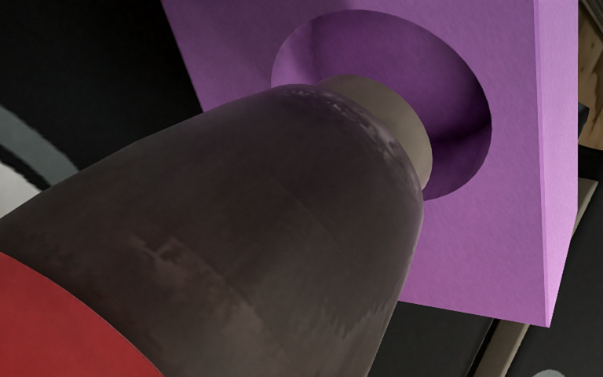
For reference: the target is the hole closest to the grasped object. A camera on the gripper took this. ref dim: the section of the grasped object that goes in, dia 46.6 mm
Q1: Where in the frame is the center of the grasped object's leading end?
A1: (365, 140)
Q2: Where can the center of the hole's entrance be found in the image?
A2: (375, 114)
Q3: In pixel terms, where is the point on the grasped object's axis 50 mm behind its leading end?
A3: (221, 286)
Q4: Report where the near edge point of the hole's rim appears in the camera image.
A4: (425, 28)
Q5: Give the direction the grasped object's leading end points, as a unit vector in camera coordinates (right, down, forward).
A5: [0.54, -0.54, 0.65]
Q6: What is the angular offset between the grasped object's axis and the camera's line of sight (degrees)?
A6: 43.4°
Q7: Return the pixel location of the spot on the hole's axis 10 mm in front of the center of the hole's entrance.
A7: (359, 141)
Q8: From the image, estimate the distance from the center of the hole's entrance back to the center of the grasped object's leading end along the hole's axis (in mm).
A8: 11.9 mm
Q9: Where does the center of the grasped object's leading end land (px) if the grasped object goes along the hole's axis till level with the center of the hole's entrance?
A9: (383, 108)
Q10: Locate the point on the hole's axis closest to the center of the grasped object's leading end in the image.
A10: (356, 146)
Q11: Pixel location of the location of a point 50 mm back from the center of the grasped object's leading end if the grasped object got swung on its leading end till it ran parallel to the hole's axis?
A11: (261, 319)
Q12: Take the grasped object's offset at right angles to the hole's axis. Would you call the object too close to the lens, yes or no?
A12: Yes
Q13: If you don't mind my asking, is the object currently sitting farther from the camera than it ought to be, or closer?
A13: closer
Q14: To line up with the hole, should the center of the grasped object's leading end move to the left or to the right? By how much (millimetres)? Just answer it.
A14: Left, 0.9 mm
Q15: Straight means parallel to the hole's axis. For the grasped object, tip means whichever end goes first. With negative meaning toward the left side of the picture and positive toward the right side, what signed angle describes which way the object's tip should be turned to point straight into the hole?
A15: -9.8°
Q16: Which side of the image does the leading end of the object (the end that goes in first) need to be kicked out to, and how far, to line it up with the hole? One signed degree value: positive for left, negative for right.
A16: 9.8°
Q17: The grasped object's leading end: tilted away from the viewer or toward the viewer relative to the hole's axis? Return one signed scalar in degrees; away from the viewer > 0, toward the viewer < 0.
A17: +1.3
